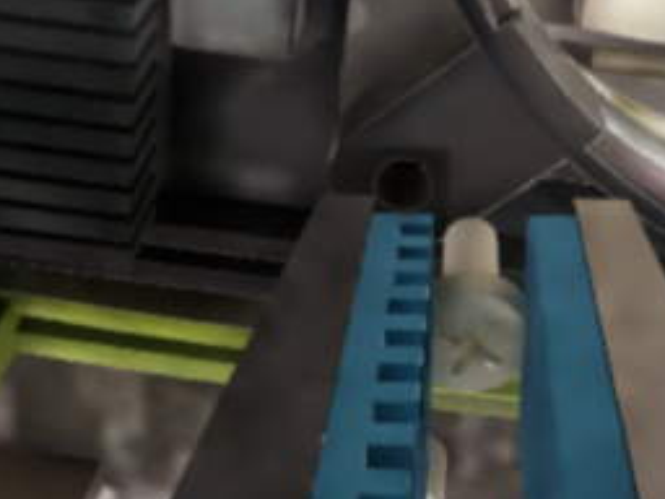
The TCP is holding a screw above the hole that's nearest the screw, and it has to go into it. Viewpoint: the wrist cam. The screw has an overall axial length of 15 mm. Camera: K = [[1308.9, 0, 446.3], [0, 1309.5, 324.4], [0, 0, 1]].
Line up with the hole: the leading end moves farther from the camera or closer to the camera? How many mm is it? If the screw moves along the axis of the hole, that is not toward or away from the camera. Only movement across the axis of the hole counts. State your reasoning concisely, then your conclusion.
Leading end at (470, 238), hole at (403, 184)
Gap along the axis ≈ 4.6 mm
Pushed straight in, it lands at (471, 209)
Its miss has a component of 19.1 px farther from the camera
Scale that way ≈ 11.46 px/mm
Offset = 19.1 / 11.46 = 1.7 mm
So: closer, 1.7 mm
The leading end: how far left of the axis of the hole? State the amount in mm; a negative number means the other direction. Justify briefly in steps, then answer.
Leading end at (470, 238), hole at (403, 184)
Gap along the axis ≈ 4.6 mm
Pushed straight in, it lands at (471, 209)
Its miss has a component of 69.9 px right
Scale that way ≈ 12.83 px/mm
Offset = 69.9 / 12.83 = 5.4 mm
So: -5.4
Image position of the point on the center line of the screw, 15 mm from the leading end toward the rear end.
(471, 345)
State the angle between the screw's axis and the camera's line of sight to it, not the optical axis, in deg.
28°
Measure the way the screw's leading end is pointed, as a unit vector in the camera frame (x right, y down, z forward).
[0.01, -0.53, 0.85]
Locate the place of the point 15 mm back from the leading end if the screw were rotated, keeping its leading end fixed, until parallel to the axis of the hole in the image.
(466, 349)
